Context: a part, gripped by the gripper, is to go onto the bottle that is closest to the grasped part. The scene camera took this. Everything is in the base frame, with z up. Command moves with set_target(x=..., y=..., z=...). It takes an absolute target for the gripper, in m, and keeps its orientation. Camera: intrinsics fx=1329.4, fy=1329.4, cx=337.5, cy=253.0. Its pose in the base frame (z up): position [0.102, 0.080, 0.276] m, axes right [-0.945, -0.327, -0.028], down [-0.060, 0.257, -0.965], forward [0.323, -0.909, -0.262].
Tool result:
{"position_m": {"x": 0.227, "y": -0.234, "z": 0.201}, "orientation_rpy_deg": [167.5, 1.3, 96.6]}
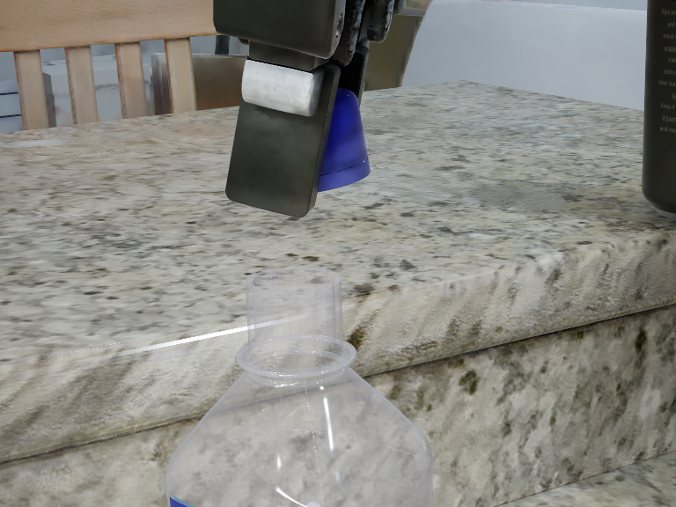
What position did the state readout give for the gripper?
{"x": 0.227, "y": -0.234, "z": 0.201}

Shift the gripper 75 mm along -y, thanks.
set_target(x=0.227, y=-0.309, z=0.201)
